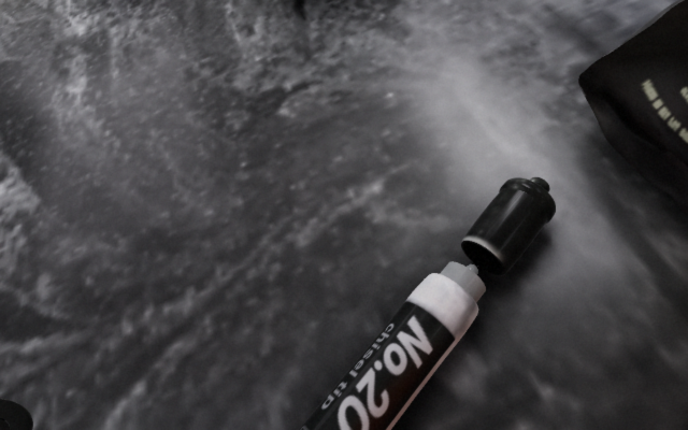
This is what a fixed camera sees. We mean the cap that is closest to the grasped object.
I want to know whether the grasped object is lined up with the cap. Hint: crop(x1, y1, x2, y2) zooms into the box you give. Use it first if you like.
crop(300, 180, 530, 410)
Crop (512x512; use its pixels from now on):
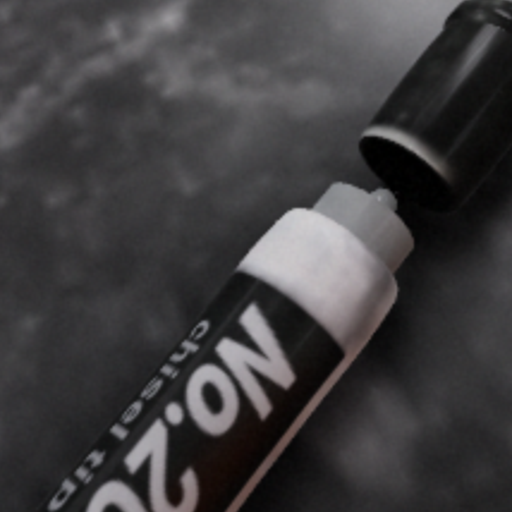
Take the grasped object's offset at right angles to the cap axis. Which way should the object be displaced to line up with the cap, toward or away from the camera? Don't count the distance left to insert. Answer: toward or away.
away
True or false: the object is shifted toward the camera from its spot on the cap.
True
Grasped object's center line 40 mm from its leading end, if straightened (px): [192, 444]
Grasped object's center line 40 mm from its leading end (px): [191, 442]
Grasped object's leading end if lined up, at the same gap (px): [388, 197]
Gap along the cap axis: 4.0 mm
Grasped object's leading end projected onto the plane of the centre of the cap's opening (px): [408, 169]
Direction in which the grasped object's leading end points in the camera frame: [0.66, -0.69, 0.30]
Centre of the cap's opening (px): [406, 175]
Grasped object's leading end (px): [390, 192]
